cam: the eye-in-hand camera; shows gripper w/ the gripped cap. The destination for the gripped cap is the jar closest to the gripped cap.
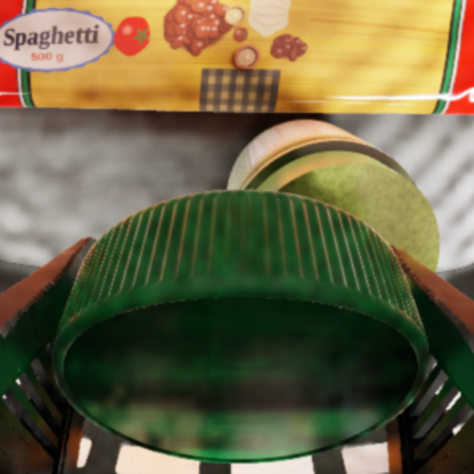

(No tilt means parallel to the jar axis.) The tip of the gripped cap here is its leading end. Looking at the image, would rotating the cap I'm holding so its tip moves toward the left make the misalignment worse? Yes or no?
No
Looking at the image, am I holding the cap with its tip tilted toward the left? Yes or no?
No
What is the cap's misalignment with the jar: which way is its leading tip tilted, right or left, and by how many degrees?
Right, 6 degrees
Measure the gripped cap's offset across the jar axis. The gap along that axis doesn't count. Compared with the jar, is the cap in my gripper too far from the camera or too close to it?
It's too close to the camera.
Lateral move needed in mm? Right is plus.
26.7 mm
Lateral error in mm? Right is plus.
-26.7 mm
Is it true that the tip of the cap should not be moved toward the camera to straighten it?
Yes
